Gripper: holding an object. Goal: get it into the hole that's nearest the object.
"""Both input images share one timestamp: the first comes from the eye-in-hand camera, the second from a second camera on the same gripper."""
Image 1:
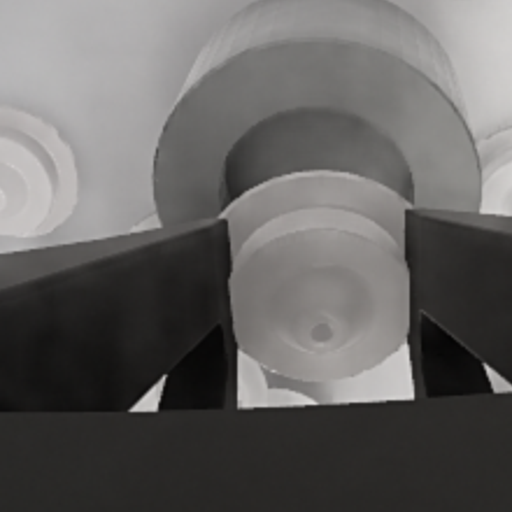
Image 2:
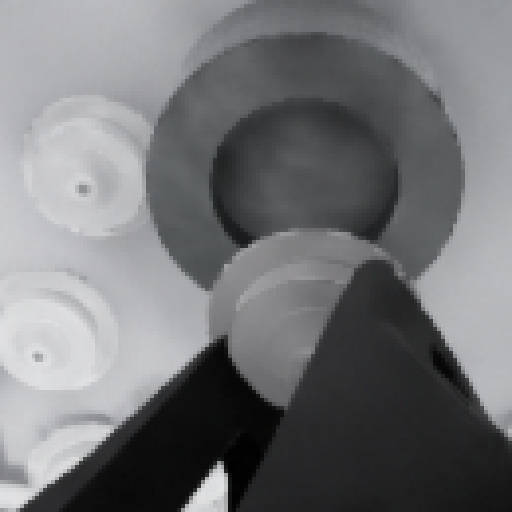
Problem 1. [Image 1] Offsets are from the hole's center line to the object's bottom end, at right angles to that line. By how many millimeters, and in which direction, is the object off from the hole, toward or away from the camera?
6.3 mm toward the camera
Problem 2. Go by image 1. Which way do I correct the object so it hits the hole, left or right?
left
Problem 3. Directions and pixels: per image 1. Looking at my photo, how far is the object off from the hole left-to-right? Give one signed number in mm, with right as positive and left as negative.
+1.4 mm
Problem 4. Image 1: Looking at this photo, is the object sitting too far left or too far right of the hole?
It's sitting too far right.
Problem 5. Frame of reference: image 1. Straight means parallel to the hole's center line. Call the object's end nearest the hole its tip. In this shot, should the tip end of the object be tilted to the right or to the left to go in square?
It should be tilted to the right.
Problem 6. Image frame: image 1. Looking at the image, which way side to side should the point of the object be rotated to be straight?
Right
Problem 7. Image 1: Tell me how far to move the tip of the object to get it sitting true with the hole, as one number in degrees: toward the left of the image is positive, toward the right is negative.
-3°
